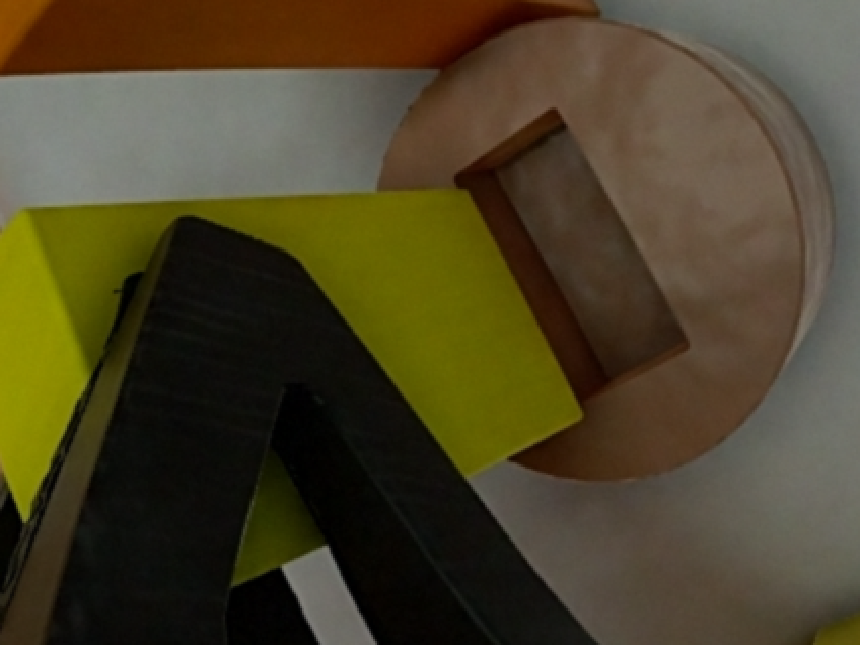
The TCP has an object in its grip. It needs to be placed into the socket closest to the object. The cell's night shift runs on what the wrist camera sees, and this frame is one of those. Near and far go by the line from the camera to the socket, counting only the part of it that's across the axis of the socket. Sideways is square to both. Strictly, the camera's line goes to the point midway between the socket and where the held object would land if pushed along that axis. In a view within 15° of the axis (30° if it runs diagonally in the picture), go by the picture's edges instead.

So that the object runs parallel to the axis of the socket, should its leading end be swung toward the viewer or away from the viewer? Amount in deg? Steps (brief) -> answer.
If it were straight, the object would be seen about 30° from end-on
It's seen about 31° from end-on
Its back end leans 31 - 30 = 1° away from the viewer, so its leading end points toward the viewer
Answer: 1° away
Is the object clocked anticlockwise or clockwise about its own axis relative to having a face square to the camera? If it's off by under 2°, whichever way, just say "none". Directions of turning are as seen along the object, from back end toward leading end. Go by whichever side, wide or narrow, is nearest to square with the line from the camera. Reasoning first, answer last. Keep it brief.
Across its leading end, its midline runs from (423, 218) to (536, 442)
Square to the camera, that would run from (446, 206) to (510, 450)
So it's rolled about 14° anticlockwise
Answer: anticlockwise
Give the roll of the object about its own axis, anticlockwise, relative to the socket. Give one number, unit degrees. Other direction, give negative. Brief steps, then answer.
Across its leading end, its midline runs from (423, 218) to (536, 442)
Matched to the socket, that would run from (424, 217) to (534, 443)
So it's rolled about 1° anticlockwise
Answer: 1
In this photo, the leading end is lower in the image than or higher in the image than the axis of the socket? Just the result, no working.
lower
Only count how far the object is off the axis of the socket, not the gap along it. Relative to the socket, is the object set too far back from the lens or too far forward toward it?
Too far back from the lens, 12.5 mm.
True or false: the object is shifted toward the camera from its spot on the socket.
False
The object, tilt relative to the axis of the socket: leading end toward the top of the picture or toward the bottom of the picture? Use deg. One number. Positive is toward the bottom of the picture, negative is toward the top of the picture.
5
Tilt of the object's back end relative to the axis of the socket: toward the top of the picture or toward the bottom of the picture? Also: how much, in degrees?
5° up
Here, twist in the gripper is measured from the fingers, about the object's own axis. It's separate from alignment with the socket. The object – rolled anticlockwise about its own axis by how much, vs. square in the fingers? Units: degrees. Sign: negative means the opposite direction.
-6
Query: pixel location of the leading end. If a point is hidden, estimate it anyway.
(479, 328)
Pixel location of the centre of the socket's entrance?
(568, 258)
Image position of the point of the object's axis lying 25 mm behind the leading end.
(345, 363)
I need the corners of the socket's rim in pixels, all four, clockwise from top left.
(451, 177), (554, 105), (692, 348), (577, 406)
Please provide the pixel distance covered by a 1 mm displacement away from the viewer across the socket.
8.2
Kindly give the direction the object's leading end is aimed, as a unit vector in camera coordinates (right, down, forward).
[0.64, -0.07, 0.76]
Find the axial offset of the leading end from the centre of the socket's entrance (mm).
2.7
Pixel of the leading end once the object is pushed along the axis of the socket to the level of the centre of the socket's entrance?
(489, 323)
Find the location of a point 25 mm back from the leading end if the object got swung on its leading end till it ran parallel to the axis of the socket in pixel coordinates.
(357, 385)
